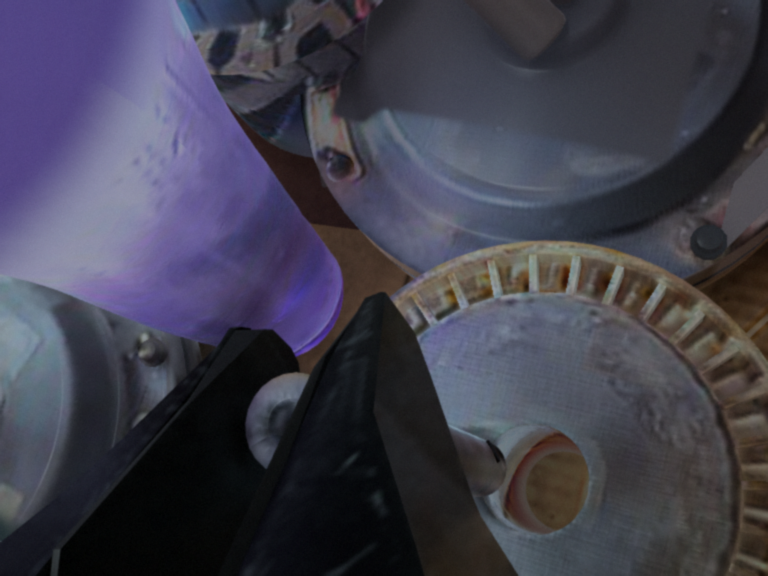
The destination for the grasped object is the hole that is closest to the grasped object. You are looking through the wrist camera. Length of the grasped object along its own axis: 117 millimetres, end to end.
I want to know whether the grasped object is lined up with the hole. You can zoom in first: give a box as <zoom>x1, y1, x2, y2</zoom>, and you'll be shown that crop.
<zoom>300, 256, 620, 576</zoom>
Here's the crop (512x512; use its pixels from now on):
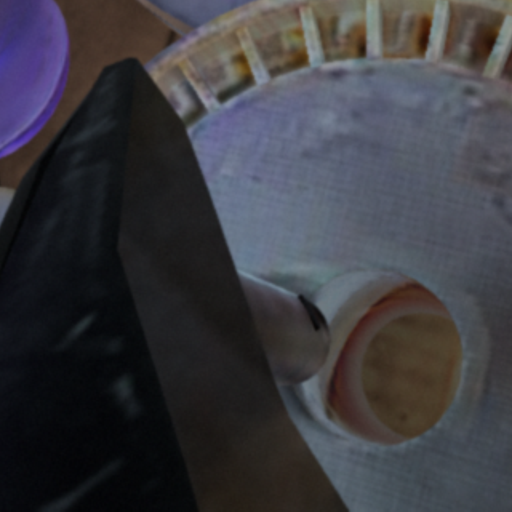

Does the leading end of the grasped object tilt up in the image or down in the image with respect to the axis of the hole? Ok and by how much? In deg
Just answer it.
1° up

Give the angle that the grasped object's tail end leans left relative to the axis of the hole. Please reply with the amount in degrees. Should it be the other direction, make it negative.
0

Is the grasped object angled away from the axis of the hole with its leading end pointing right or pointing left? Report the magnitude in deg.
0°

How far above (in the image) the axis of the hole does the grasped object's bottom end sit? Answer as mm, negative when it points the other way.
2

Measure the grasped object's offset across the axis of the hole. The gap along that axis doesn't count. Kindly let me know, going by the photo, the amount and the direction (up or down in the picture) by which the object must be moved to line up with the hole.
Down, 2 mm

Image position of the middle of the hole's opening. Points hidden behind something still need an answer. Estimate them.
(373, 355)

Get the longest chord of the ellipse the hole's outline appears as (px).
179

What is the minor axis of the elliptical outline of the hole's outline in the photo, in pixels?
172

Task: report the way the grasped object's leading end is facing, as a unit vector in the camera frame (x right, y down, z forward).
[0.29, 0.25, 0.92]

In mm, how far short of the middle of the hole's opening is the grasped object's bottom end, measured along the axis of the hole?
Unclear when looking along the axis: roughly 0 to 12 mm. A side view would settle it.

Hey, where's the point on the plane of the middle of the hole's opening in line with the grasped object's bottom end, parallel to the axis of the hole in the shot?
(296, 342)
